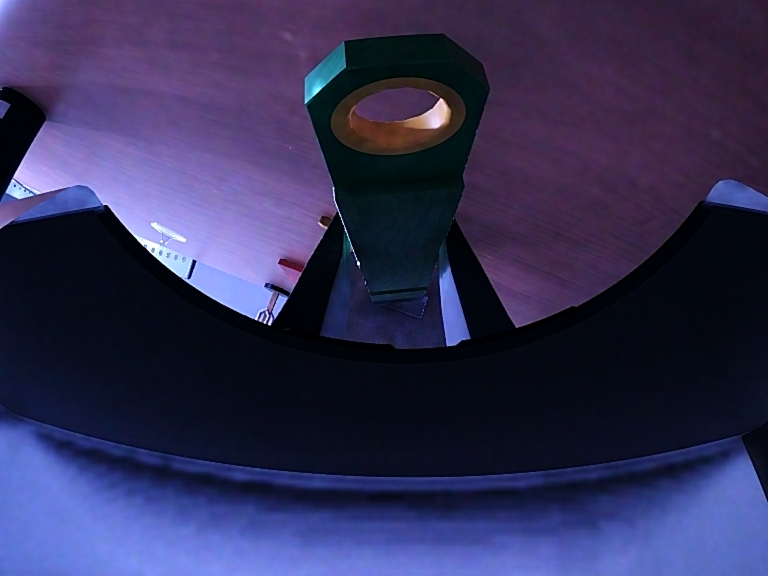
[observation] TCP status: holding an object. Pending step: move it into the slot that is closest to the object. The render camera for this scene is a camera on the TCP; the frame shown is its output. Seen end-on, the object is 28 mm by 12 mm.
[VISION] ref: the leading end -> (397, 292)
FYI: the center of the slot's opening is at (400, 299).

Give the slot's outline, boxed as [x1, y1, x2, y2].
[372, 280, 428, 318]
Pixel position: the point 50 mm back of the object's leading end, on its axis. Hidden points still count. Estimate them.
(397, 271)
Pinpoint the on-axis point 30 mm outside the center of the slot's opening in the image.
(401, 286)
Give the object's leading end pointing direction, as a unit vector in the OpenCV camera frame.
[0.03, 0.19, 0.98]
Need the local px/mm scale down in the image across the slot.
1.7
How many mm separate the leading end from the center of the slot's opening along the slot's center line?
Unclear from nearly end-on: probably 0 to 17 mm. A look from the side would help.
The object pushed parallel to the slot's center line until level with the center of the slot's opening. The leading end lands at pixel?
(397, 292)
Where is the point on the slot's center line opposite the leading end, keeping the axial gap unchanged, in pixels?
(400, 298)
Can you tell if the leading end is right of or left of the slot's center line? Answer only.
left
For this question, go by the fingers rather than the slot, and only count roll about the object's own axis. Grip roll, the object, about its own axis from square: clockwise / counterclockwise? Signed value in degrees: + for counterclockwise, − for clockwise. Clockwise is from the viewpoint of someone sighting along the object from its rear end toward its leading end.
6
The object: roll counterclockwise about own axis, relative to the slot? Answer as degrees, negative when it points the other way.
25
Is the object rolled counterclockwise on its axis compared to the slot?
yes
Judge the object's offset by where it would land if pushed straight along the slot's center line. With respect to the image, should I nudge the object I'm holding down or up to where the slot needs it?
down
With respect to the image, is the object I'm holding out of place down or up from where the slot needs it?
up
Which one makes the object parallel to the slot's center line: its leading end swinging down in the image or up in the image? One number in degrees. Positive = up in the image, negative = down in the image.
-3
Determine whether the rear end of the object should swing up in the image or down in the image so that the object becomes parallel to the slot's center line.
up
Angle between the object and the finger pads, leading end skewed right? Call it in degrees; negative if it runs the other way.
0
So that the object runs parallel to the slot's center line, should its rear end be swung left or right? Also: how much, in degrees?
0 degrees
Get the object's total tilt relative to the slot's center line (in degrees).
3 degrees
